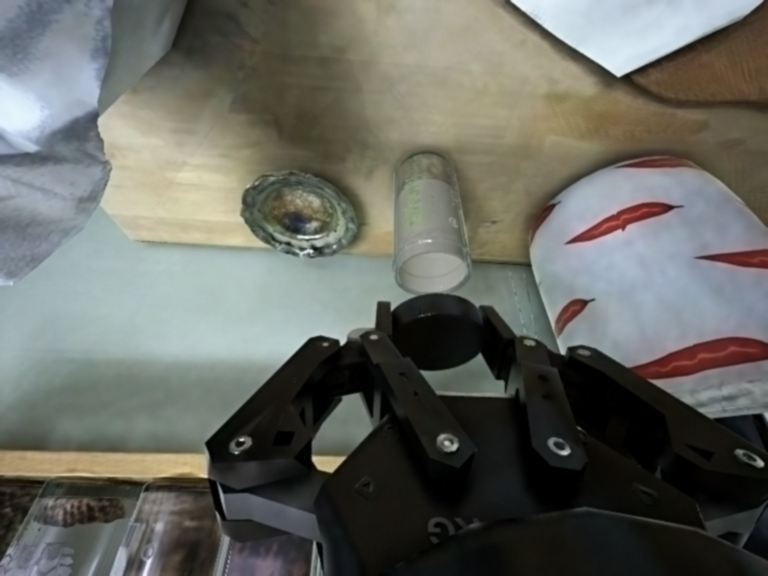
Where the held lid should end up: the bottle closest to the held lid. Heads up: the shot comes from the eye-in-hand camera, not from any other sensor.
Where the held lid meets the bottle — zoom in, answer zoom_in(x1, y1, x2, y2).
zoom_in(310, 220, 500, 410)
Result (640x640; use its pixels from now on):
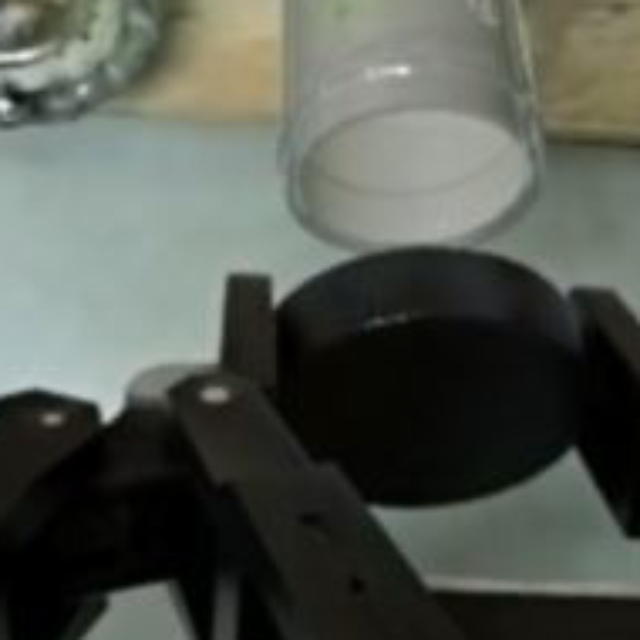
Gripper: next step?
Swing the held lid's back end 2.6° left and 10.0° farther from the camera, pivoting on its leading end. Shift the held lid 0.0019 m right and 0.0011 m farther from the camera. Then guide it straight on.
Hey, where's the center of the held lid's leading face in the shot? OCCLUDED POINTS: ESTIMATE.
[414, 356]
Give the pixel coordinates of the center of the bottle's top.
[412, 188]
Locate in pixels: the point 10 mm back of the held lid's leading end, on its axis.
[421, 408]
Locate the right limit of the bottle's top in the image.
[545, 177]
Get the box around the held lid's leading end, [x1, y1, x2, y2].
[255, 245, 577, 445]
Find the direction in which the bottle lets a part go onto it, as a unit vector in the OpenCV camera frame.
[0.02, -0.82, 0.57]
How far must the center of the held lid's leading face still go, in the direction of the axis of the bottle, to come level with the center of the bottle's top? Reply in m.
0.0340 m
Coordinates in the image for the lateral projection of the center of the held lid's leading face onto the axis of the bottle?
[426, 359]
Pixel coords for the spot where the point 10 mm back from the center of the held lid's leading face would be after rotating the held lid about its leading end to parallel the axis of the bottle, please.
[418, 414]
